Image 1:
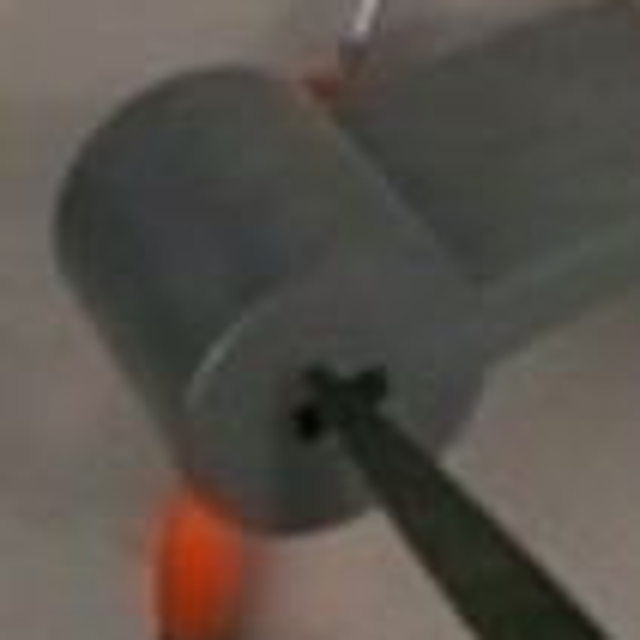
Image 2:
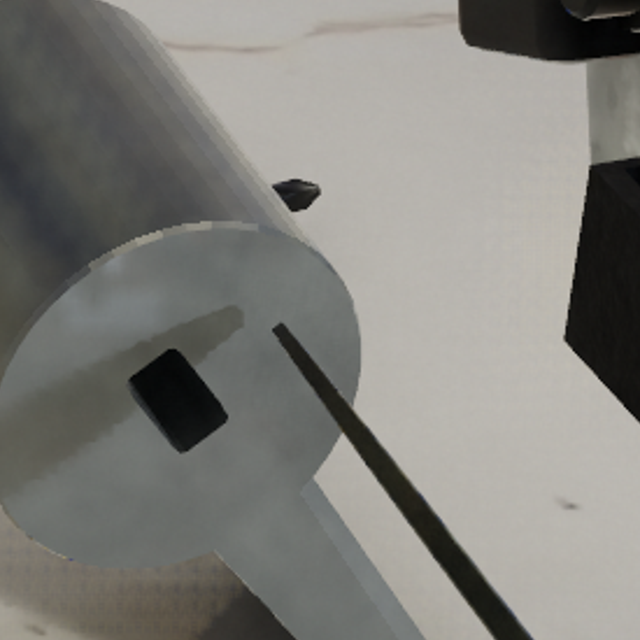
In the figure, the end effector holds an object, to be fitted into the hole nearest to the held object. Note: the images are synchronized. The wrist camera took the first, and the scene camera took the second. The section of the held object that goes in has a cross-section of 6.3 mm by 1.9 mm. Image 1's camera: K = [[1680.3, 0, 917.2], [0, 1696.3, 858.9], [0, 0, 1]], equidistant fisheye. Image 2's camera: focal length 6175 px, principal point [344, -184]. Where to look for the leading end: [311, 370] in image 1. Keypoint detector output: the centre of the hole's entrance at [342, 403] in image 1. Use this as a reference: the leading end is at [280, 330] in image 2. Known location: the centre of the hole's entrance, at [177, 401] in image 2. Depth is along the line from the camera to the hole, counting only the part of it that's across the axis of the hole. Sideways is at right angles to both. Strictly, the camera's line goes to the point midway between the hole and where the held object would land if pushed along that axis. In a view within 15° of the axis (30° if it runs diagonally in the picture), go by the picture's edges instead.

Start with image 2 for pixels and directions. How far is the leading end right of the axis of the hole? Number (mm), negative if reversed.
9.3

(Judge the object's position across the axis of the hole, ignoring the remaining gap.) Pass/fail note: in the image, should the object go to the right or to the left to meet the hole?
To the left

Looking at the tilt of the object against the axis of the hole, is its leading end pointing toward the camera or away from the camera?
toward

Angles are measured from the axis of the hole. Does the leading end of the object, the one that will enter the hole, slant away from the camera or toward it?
toward

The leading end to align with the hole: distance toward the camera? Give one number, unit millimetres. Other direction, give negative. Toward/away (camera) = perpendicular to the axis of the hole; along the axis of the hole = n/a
-3.1

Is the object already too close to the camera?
Yes
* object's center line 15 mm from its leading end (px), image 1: [401, 477]
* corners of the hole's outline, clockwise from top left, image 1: [289, 409], [383, 360], [392, 398], [301, 447]
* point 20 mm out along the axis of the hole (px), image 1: [450, 549]
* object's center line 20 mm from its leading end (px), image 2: [397, 485]
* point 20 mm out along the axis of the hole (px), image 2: [281, 550]
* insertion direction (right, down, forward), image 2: [-0.40, -0.46, 0.79]
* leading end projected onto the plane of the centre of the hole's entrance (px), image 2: [259, 302]
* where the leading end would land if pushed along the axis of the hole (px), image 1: [291, 343]

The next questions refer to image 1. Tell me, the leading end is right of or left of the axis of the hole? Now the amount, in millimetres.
left, 0.5 mm
